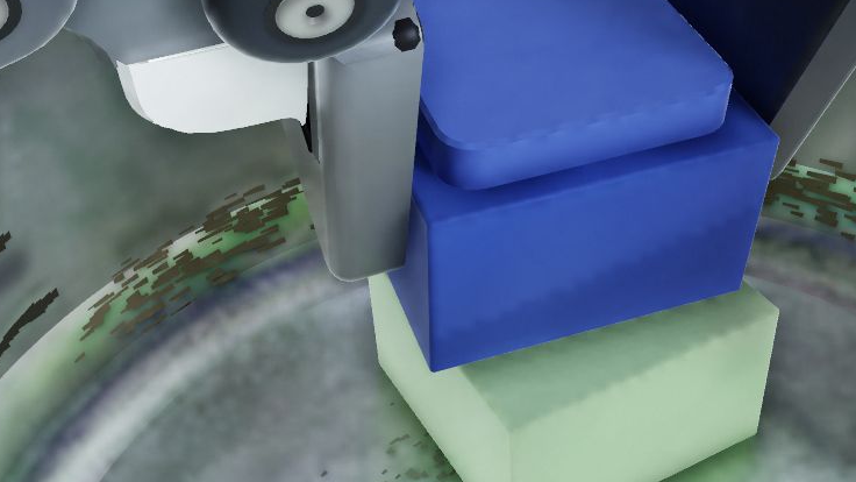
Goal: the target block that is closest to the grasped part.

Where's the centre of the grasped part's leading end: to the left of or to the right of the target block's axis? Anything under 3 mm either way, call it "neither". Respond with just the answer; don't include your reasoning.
left
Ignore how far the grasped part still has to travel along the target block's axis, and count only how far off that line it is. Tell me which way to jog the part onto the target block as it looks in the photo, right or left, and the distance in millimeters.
Right, 3.6 millimeters
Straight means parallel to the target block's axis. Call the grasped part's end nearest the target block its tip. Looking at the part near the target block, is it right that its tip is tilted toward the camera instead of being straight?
No
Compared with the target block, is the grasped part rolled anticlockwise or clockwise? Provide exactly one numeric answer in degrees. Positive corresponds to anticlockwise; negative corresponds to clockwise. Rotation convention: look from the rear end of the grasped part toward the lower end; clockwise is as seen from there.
-9
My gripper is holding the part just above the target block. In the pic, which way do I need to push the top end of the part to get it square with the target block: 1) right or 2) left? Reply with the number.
2
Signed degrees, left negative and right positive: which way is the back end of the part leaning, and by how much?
+3°
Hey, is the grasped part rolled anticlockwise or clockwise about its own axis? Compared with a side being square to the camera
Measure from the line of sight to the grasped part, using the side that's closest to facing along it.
anticlockwise
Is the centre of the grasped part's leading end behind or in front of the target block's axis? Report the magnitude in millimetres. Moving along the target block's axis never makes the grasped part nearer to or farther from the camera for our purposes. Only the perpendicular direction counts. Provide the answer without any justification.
0.7 mm behind
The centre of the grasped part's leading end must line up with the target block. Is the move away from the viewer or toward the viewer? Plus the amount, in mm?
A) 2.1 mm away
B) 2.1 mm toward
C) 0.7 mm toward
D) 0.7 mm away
C
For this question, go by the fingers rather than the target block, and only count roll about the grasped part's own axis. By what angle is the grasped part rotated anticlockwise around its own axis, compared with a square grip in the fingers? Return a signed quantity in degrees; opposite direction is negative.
1
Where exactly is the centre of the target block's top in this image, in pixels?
(559, 274)
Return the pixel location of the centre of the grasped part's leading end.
(525, 223)
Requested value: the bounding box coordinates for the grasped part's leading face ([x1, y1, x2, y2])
[337, 103, 741, 375]
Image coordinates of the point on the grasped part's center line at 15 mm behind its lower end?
(532, 108)
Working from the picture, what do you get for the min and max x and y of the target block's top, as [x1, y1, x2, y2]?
[360, 151, 783, 435]
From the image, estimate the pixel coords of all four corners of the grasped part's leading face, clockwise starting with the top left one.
(337, 164), (598, 103), (741, 291), (431, 375)
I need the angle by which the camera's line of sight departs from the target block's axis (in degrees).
48
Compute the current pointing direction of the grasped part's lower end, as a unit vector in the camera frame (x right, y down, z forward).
[0.05, 0.72, 0.69]
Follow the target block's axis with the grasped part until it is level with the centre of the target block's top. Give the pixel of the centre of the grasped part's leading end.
(525, 269)
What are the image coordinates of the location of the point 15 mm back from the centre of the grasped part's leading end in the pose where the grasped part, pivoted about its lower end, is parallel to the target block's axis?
(524, 102)
